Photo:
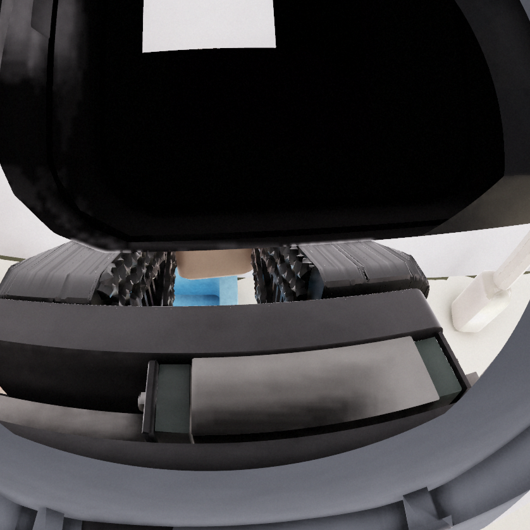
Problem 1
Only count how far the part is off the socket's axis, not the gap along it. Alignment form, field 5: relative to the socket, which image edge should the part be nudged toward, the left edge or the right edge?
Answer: Left edge
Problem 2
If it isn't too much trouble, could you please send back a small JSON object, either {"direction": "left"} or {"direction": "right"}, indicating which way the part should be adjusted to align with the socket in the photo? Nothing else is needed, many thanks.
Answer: {"direction": "left"}
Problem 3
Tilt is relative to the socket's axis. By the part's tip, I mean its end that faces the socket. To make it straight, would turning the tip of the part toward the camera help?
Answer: No
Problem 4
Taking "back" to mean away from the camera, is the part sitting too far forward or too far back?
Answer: too far forward
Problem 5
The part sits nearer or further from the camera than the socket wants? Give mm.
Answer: Nearer, 3.5 mm.
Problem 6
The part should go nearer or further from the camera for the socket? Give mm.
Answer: Further, 3.5 mm.
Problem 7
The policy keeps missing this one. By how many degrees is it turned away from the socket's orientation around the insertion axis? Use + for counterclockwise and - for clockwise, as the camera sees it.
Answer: 7°
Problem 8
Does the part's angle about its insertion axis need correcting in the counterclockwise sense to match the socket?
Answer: No.
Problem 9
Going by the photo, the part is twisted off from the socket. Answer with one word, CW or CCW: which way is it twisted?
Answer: CCW
